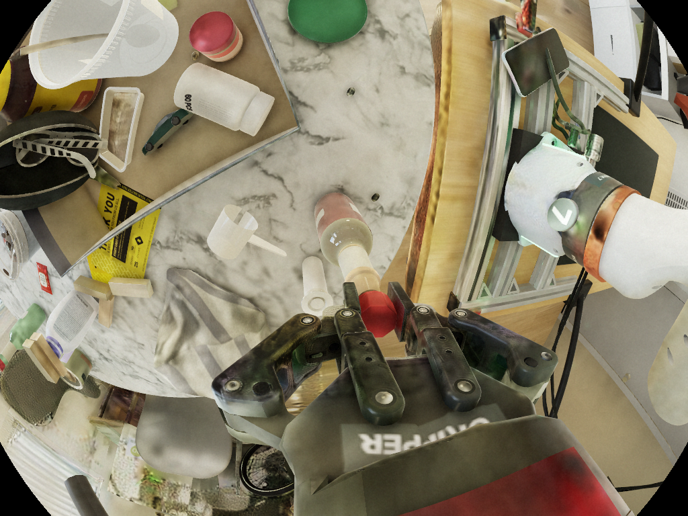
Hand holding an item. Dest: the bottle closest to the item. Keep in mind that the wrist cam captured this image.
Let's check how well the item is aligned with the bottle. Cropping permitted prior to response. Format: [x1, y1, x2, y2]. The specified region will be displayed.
[310, 240, 410, 340]
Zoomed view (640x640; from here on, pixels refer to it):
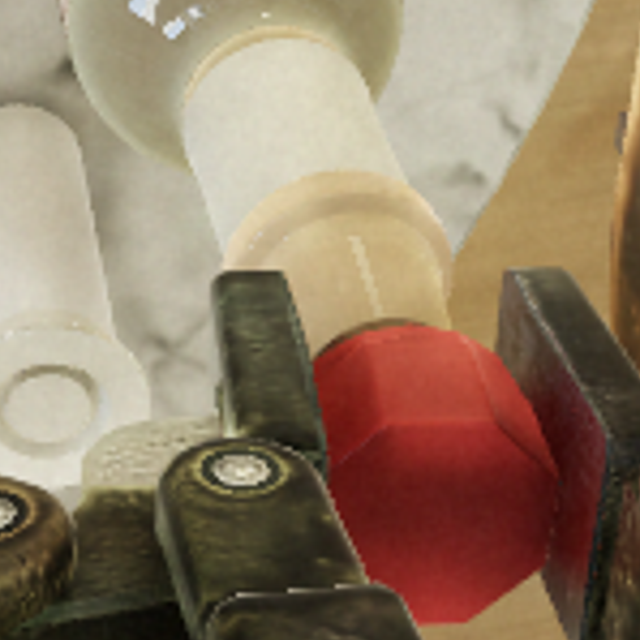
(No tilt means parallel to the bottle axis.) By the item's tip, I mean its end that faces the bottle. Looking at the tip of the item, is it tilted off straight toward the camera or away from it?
Away
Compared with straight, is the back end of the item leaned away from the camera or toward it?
Toward the camera
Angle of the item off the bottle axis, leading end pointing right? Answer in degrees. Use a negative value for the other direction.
3
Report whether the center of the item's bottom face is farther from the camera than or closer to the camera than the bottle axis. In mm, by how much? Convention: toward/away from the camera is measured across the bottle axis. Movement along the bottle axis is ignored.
closer, 8.3 mm
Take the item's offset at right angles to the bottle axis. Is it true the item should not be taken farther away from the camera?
No
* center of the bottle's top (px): (380, 387)
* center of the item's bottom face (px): (400, 431)
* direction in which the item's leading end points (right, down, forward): [-0.08, -0.43, 0.90]
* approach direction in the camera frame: [-0.16, -0.49, 0.86]
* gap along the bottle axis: 16.5 mm
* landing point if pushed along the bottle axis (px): (359, 328)
